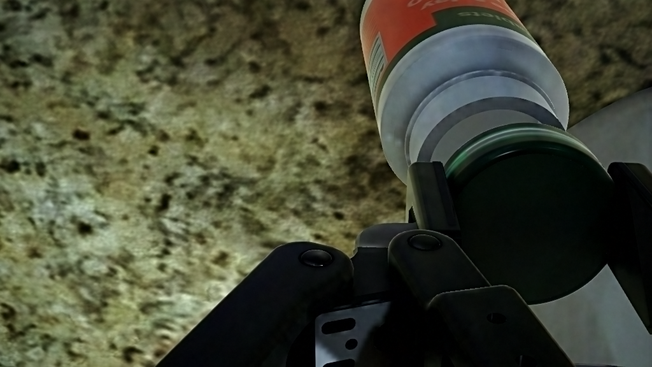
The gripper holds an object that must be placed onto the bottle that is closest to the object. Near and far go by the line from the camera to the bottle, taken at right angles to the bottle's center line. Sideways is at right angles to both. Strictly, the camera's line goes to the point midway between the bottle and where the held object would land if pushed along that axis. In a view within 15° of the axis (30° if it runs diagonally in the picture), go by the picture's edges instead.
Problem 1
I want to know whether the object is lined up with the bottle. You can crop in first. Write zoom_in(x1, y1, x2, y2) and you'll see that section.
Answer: zoom_in(352, 0, 652, 300)
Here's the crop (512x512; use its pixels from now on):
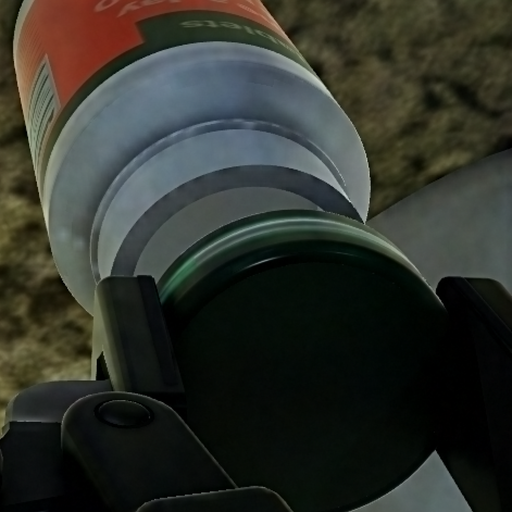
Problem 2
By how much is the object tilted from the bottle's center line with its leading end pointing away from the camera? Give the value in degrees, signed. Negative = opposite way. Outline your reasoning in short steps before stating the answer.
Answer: Leading end at (282, 346)
10 mm back along its center line: (297, 379)
If it were straight, that would be at (302, 389)
The difference has a component of 10.2 px nearer to the camera
At about 6.16 px/mm, that's 10.2 / 6.16 = 1.7 mm
Its rear end leans asin(1.7 / 10) = 10° that way, so its leading end points further from the camera
Answer: 10
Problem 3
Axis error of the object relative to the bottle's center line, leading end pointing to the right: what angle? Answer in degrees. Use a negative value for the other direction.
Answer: 0
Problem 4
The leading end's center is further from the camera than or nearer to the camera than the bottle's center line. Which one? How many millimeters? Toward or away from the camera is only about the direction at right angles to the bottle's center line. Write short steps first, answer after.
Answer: Leading end at (282, 346), bottle at (240, 285)
Gap along the axis ≈ 11.5 mm
Pushed straight on, it lands at (262, 302)
Its miss has a component of 24.6 px further from the camera
Scale that way ≈ 5.82 px/mm
Offset = 24.6 / 5.82 = 4.2 mm
Answer: 4.2 mm further
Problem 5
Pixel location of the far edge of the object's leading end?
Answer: (334, 461)
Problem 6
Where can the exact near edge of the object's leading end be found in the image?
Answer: (226, 222)
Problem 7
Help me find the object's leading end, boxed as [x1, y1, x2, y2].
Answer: [135, 207, 432, 473]
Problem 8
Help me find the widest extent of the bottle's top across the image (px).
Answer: 270
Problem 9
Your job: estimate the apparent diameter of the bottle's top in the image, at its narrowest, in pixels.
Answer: 219
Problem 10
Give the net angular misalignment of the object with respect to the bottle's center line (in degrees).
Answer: 10
